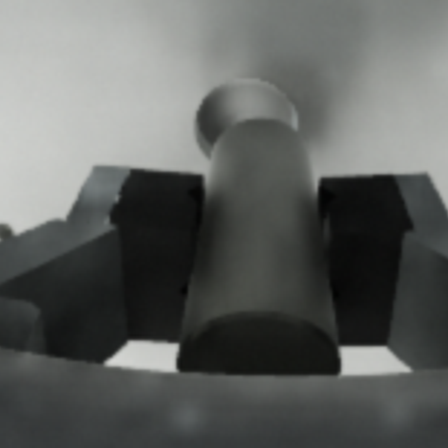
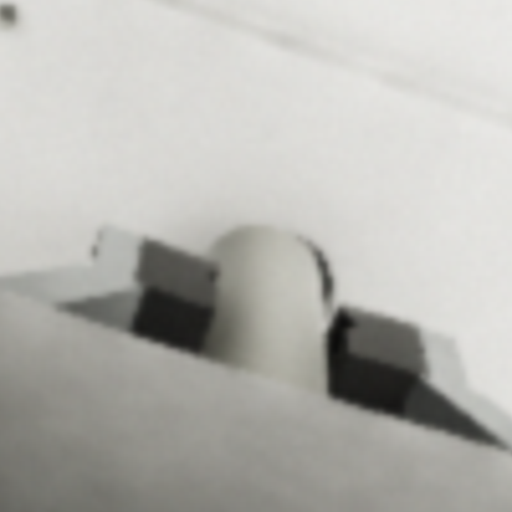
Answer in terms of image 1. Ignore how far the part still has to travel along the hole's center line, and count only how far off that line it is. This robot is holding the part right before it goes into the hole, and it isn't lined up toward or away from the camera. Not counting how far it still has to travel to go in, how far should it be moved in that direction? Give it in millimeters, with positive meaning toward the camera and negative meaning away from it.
+3.8 mm
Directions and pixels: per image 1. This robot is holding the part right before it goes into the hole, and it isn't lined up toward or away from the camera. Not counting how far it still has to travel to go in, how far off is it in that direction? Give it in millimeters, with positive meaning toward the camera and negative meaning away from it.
-3.8 mm
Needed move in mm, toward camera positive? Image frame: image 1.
3.8 mm
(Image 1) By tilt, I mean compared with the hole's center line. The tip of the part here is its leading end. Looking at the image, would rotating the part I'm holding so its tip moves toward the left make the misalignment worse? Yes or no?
No
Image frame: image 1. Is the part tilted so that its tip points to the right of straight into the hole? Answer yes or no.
yes
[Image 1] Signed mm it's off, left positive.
-1.6 mm
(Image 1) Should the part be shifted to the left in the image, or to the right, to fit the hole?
It should be shifted to the left.
